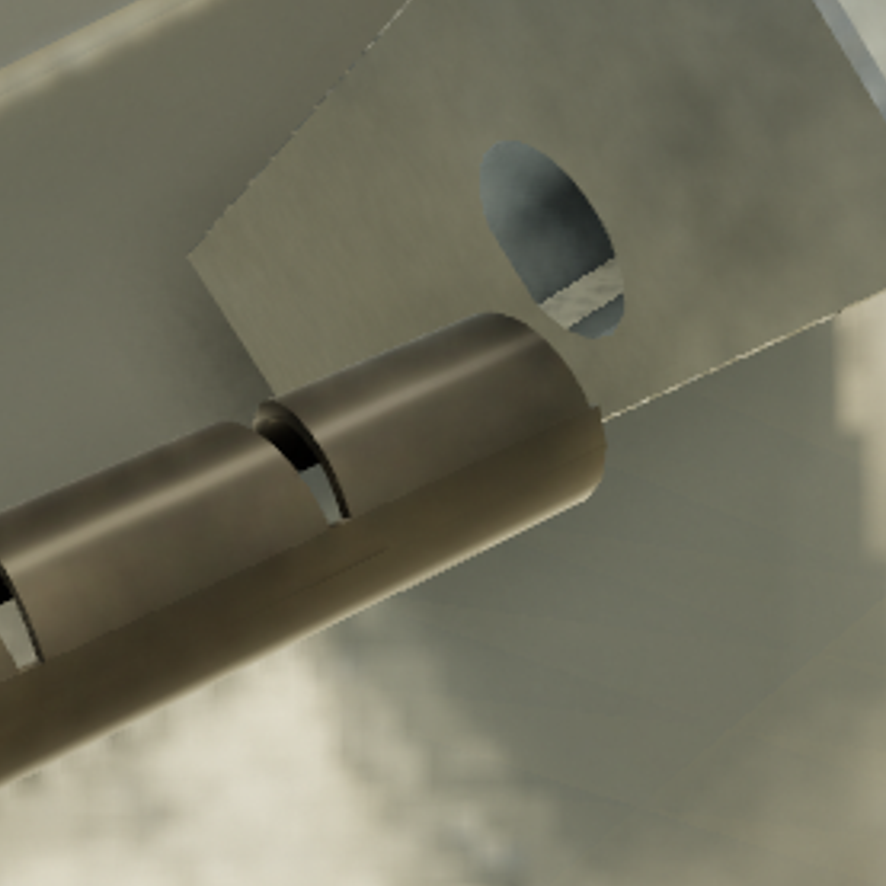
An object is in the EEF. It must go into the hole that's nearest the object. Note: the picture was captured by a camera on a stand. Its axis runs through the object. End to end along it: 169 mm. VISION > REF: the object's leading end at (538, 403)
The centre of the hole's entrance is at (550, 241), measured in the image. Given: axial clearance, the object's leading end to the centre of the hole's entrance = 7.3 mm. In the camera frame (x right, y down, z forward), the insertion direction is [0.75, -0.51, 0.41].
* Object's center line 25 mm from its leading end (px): (104, 600)
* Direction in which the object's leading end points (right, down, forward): [0.75, -0.37, 0.54]
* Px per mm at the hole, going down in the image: 18.9

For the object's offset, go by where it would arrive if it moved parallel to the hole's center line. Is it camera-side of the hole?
Yes.

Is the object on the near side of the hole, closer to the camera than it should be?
Yes

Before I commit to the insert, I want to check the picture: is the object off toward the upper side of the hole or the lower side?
It's off toward the lower side in the picture.

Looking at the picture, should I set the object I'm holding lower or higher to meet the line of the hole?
higher

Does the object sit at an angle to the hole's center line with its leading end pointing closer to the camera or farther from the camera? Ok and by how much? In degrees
Farther, 8°
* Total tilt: 11°
